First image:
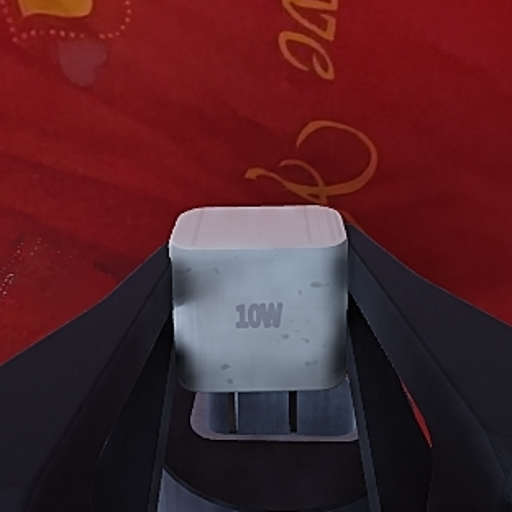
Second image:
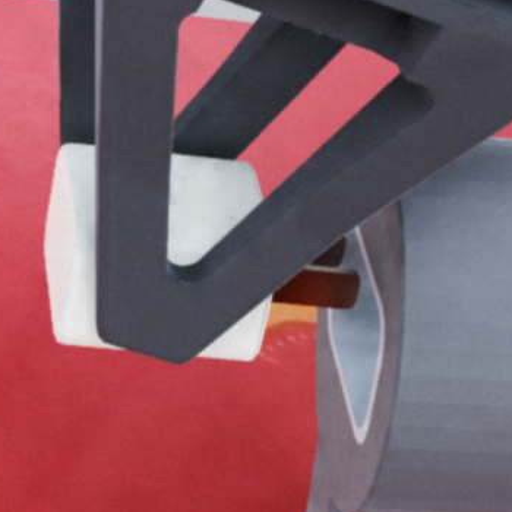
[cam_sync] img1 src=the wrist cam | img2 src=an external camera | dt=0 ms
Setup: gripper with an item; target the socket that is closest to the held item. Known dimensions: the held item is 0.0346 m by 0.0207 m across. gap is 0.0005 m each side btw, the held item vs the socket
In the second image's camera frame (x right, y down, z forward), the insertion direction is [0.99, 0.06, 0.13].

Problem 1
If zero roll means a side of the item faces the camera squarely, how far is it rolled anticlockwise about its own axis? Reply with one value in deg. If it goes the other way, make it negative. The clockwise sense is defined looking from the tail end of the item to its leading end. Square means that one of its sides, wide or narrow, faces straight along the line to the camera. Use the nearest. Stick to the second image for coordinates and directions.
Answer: -29
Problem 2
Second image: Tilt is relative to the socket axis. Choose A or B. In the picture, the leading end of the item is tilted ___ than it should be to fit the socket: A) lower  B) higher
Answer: A
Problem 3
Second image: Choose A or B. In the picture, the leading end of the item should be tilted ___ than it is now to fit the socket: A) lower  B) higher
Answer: B
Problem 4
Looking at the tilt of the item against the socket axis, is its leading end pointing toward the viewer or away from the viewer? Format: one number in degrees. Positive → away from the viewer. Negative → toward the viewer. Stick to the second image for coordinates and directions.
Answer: 2
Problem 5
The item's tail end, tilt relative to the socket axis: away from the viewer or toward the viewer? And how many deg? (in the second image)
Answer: toward, 2°
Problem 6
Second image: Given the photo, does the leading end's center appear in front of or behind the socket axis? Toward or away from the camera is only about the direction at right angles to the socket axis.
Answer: in front
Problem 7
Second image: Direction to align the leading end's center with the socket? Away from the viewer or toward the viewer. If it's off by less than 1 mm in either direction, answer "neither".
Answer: away
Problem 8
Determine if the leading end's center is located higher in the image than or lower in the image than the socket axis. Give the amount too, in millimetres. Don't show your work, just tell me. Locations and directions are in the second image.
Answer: higher, 8.4 mm
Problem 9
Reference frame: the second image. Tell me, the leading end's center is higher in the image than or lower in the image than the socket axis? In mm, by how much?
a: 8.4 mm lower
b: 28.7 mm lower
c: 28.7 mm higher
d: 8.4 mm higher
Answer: d
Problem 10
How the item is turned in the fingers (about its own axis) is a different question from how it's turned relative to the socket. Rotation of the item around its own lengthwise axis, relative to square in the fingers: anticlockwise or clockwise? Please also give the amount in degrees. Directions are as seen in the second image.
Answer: clockwise, 1°
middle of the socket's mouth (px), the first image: (280, 402)
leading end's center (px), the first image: (263, 425)
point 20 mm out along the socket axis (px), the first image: (280, 323)
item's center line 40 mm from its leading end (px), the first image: (259, 252)
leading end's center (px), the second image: (350, 269)
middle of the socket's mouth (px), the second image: (354, 323)
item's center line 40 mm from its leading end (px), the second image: (97, 244)
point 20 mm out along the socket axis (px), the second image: (231, 316)
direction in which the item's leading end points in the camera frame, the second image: [0.98, 0.10, 0.17]
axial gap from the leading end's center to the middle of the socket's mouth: 3.3 mm
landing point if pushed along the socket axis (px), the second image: (370, 270)
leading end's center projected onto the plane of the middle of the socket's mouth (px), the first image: (263, 438)
